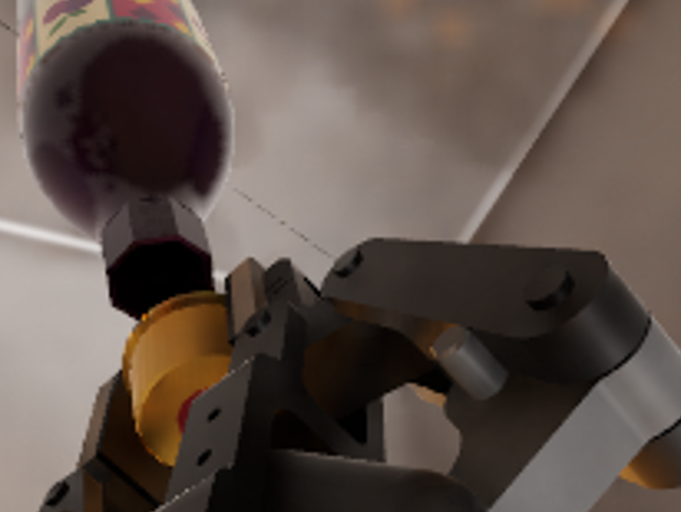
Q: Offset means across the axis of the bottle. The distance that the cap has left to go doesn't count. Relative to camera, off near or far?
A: Far
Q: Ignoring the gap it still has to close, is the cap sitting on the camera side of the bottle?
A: No
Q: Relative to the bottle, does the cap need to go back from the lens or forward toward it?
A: Forward toward the lens, 2.6 mm.
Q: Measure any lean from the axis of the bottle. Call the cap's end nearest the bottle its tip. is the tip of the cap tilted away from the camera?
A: yes
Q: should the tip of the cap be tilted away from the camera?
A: no
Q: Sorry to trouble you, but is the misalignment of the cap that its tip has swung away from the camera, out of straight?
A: Yes
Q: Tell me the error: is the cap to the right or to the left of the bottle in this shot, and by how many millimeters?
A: To the right, 4.6 millimeters
